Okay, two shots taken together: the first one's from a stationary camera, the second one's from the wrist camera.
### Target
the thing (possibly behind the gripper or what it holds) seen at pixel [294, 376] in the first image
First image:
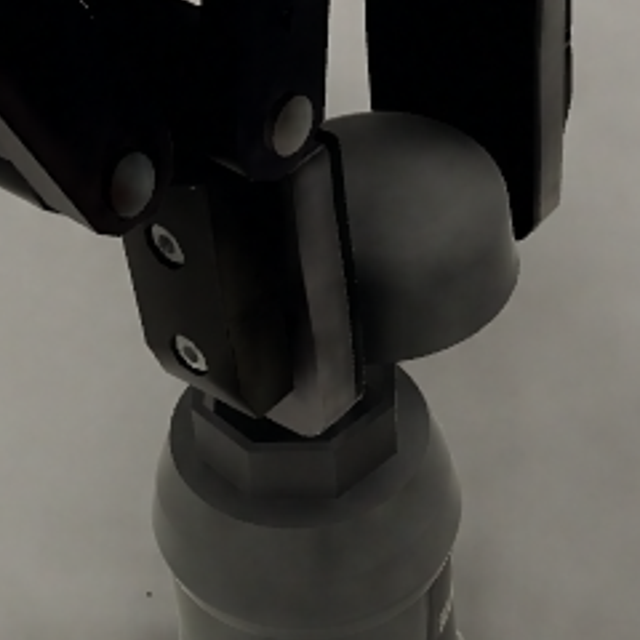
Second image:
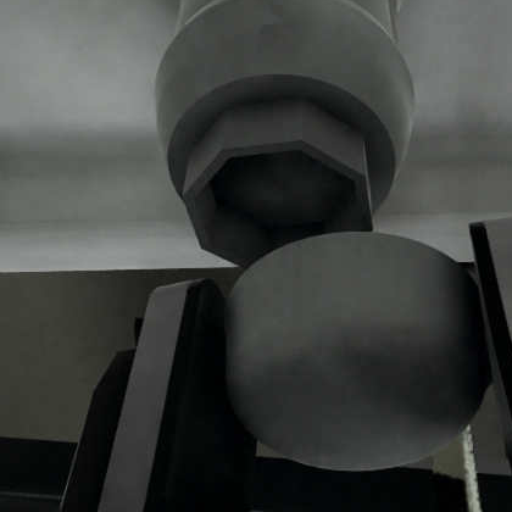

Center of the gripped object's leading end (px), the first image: [375, 265]
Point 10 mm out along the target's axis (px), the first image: [288, 314]
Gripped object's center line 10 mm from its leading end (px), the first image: [370, 194]
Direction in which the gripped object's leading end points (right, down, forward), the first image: [0.14, 0.72, 0.68]
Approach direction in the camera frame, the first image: [0.11, 0.70, 0.70]
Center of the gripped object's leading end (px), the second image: [354, 326]
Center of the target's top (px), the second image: [279, 214]
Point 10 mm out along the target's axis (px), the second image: [276, 272]
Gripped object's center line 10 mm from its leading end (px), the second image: [356, 396]
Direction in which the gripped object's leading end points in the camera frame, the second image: [0.01, -0.67, 0.74]
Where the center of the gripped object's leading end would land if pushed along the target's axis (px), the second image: [350, 236]
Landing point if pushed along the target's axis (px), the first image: [379, 360]
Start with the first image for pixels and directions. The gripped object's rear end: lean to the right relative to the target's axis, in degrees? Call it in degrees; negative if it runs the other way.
-2
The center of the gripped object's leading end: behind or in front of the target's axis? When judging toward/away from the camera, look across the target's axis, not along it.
Behind
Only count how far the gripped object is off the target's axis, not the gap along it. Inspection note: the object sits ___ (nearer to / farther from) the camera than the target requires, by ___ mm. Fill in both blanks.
Farther from, 1.6 mm
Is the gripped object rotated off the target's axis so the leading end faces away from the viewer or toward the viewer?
Toward
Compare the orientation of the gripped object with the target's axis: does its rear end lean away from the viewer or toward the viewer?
Away
